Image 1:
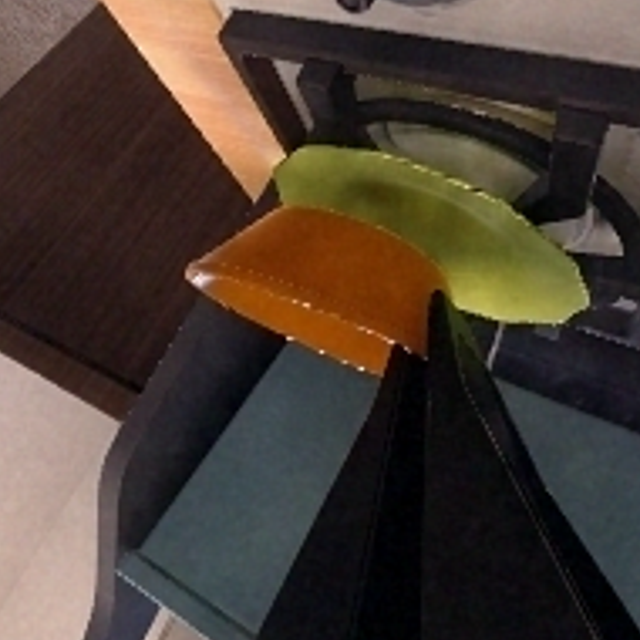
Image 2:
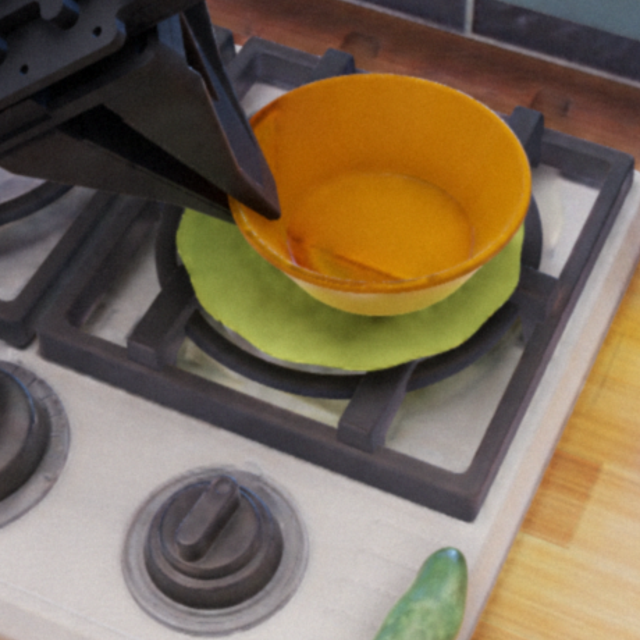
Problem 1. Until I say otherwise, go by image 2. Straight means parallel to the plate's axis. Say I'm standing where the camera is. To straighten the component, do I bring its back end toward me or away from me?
Toward
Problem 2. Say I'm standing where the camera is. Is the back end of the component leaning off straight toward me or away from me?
Away
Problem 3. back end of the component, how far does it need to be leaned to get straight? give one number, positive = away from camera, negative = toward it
-4.4°
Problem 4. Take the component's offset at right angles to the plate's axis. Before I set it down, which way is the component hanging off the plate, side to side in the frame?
Right
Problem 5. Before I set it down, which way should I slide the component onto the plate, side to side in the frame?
Left
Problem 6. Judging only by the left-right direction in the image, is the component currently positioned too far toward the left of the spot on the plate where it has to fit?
No
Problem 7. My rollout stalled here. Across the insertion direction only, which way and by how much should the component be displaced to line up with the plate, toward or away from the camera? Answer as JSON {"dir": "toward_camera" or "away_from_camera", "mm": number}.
{"dir": "away_from_camera", "mm": 17}
